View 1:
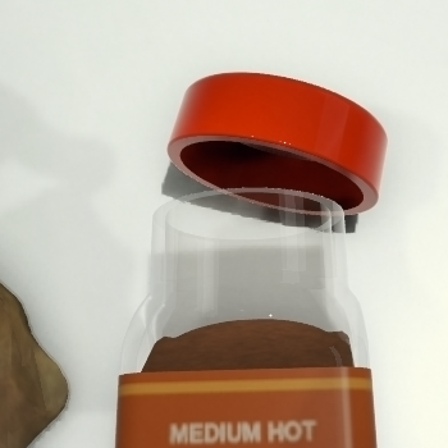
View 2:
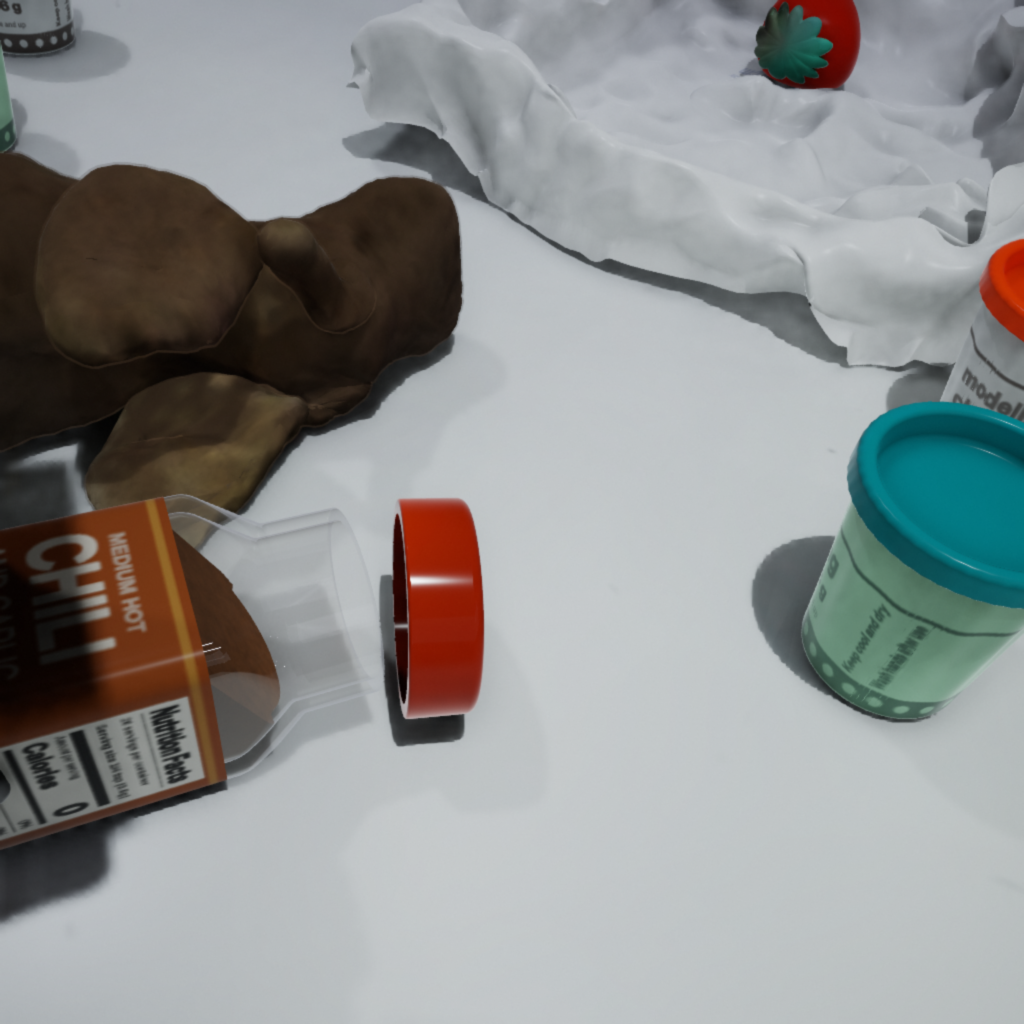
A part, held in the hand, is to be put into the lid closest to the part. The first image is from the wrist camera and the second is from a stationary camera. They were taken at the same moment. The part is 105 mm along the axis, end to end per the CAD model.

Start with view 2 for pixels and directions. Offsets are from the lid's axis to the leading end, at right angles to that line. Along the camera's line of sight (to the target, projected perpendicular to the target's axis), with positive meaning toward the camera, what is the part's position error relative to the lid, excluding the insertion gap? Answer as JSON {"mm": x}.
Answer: {"mm": -1.1}
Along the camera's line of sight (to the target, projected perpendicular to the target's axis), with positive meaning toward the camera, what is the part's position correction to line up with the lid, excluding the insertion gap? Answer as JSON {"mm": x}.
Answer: {"mm": 1.1}
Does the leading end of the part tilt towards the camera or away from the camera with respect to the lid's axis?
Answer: away
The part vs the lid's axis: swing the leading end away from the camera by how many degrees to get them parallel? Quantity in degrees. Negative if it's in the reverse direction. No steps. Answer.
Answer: -10
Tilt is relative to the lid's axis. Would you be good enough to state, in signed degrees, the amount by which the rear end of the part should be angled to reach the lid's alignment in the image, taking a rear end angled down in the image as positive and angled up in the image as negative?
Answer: -11°
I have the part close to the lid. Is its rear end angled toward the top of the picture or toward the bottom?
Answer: Bottom
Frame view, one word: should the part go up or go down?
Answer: down
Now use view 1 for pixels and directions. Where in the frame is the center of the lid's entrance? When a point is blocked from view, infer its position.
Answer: (270, 177)
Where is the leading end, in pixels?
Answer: (248, 216)
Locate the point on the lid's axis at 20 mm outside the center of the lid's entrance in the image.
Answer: (246, 275)
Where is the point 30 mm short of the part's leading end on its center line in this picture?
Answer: (250, 377)
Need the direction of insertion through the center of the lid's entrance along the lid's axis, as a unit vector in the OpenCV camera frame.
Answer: [0.24, -0.87, 0.42]
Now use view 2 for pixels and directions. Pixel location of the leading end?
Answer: (355, 598)
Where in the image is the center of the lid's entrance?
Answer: (400, 607)
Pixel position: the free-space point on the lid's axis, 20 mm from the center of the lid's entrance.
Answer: (298, 613)
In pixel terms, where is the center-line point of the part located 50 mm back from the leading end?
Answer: (89, 666)
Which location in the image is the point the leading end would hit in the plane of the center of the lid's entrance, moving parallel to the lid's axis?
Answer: (400, 596)
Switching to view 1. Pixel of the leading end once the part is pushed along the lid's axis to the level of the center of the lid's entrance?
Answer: (258, 174)
